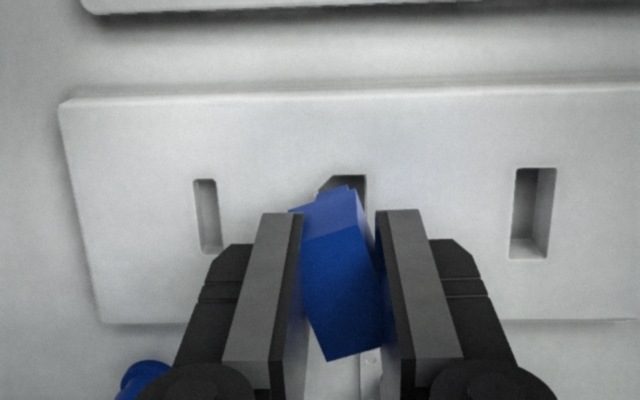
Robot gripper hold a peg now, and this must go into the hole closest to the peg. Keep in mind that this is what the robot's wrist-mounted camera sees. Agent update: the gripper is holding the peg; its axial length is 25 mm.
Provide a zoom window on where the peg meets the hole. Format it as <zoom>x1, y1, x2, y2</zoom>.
<zoom>250, 160, 440, 350</zoom>
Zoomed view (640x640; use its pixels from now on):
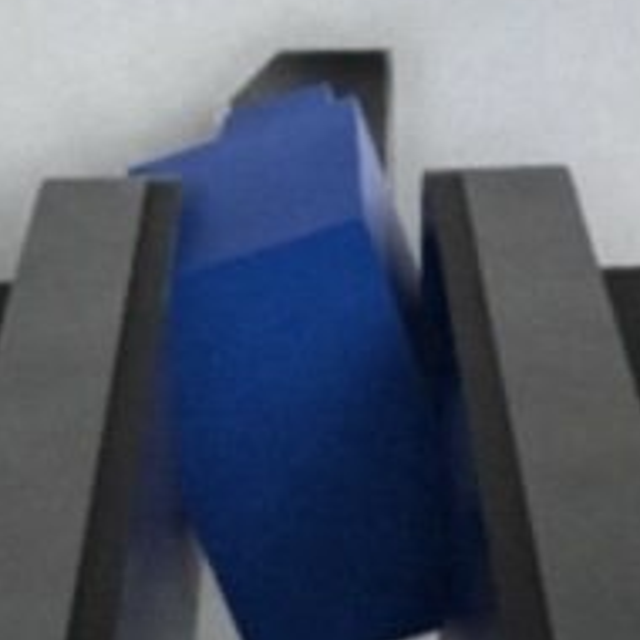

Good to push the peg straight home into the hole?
Yes. It's lined up and straight, so push it straight in.

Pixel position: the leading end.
(307, 232)

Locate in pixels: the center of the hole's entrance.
(306, 200)

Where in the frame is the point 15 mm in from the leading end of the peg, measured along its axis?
(308, 353)

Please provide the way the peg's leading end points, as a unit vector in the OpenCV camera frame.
[0.03, -0.36, 0.93]

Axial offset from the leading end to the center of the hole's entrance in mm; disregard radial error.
4.8 mm

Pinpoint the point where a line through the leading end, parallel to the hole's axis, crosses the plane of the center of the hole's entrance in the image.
(308, 198)
